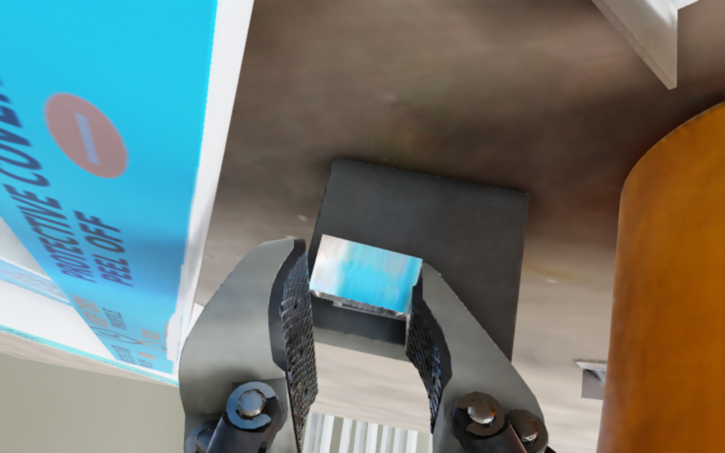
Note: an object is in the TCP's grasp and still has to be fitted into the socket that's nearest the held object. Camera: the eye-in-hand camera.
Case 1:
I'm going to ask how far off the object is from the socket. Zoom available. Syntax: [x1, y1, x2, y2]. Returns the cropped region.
[220, 140, 500, 420]
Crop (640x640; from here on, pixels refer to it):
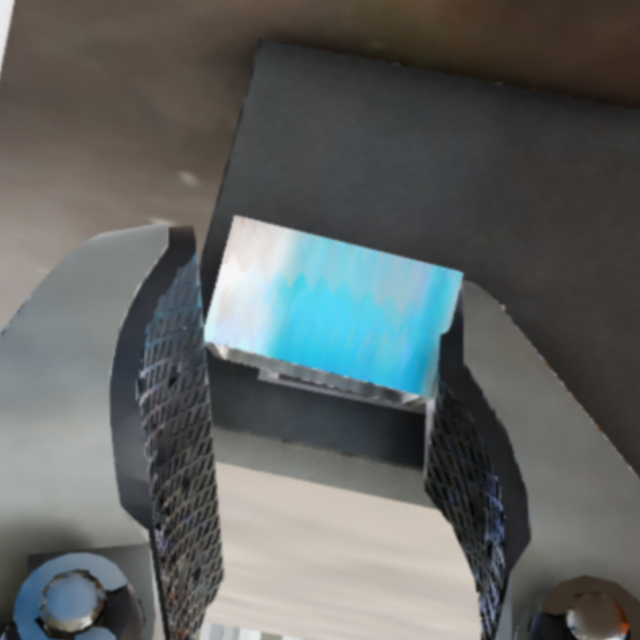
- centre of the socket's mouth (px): [383, 342]
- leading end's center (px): [326, 328]
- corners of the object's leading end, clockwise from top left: [243, 251], [437, 300], [411, 407], [214, 357]
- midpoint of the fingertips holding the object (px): [315, 297]
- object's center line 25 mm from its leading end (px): [330, 306]
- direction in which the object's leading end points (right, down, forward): [-0.01, 0.19, 0.98]
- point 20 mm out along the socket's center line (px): [391, 289]
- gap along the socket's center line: 3 mm
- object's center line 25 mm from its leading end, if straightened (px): [328, 257]
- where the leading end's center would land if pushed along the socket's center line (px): [326, 335]
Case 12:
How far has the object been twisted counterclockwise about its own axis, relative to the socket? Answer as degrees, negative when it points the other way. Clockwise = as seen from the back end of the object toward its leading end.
-2
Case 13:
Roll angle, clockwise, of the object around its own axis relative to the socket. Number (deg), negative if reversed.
2
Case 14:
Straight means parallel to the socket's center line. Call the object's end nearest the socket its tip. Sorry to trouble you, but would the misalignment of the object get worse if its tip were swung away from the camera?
Yes
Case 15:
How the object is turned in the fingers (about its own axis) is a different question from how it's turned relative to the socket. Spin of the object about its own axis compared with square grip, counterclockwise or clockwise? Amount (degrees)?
clockwise, 16°
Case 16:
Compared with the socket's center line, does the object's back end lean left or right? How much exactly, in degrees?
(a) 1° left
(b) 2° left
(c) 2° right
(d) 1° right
c
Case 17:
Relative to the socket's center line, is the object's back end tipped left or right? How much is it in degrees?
right, 2°
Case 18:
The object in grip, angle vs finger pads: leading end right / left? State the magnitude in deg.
right, 1°
